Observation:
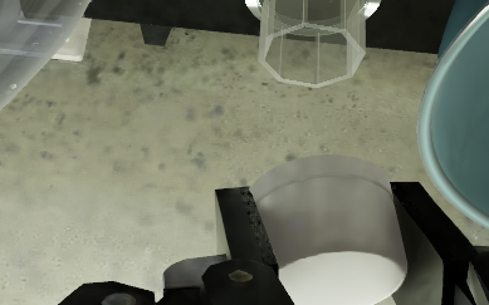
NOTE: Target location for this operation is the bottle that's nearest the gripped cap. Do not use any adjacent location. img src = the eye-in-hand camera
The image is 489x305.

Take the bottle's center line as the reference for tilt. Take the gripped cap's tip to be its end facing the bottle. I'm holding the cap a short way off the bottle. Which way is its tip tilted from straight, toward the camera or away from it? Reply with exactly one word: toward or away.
away

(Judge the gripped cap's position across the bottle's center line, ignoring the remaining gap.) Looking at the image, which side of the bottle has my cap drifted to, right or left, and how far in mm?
Right, 2.0 mm

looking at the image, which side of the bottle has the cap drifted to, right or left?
right

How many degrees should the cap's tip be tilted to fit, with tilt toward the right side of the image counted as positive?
9°
